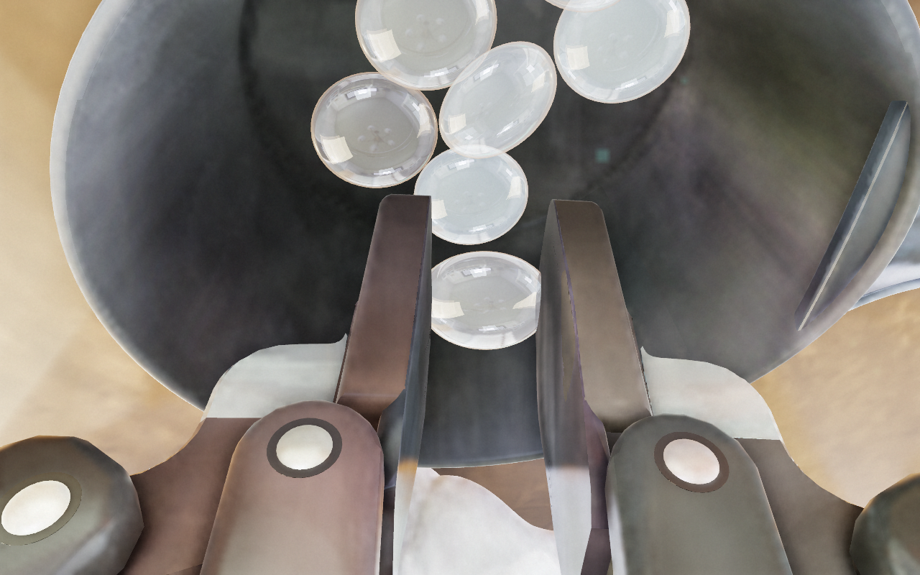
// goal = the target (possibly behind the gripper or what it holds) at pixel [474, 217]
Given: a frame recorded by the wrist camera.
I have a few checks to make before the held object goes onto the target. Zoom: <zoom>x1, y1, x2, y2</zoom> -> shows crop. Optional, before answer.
<zoom>330, 120, 590, 380</zoom>
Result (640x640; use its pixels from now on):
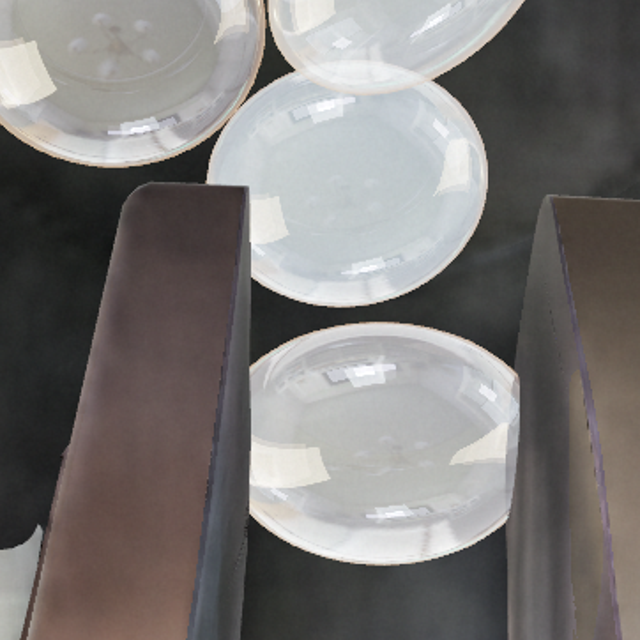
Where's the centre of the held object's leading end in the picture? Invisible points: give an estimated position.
x=381, y=398
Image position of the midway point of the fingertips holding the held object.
x=388, y=342
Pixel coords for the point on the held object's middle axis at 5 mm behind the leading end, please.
x=380, y=467
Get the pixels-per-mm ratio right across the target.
15.2
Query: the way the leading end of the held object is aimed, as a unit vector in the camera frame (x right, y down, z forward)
[0.03, -0.81, 0.58]
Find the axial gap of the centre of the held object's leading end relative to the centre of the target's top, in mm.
14.5
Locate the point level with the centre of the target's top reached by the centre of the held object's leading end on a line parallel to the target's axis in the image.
x=356, y=241
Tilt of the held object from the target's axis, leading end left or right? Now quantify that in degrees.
8° right
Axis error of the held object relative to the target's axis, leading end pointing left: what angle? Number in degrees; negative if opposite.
-8
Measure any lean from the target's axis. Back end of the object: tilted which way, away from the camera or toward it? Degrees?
Away from the camera, 7°
